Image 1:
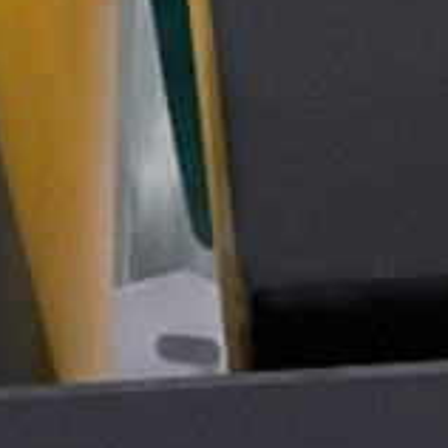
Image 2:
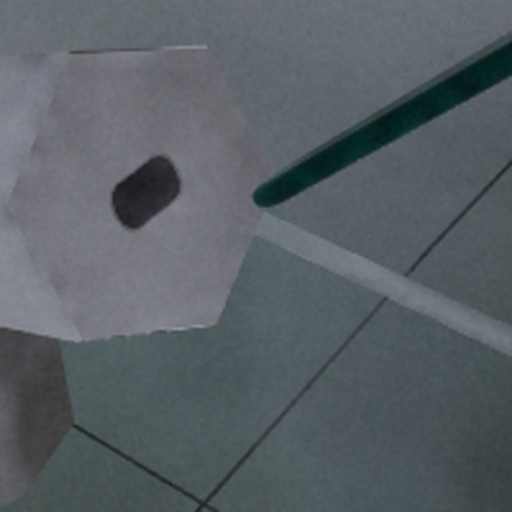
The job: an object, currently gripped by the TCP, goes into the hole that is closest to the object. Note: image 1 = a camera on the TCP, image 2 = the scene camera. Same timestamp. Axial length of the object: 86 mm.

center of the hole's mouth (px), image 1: (188, 350)
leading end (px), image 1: (209, 243)
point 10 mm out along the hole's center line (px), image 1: (203, 278)
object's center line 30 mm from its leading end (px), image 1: (186, 60)
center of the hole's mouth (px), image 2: (146, 192)
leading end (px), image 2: (261, 198)
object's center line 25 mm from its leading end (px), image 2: (505, 56)
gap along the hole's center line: 14.6 mm
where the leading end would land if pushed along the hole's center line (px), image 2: (147, 191)
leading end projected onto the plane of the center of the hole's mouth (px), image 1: (187, 349)
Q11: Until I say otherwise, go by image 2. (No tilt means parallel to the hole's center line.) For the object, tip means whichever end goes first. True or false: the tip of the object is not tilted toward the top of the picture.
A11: True
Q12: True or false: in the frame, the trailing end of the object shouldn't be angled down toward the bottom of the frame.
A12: False
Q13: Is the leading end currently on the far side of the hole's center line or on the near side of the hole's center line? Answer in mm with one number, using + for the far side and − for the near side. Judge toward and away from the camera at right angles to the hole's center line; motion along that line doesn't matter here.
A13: 0.2
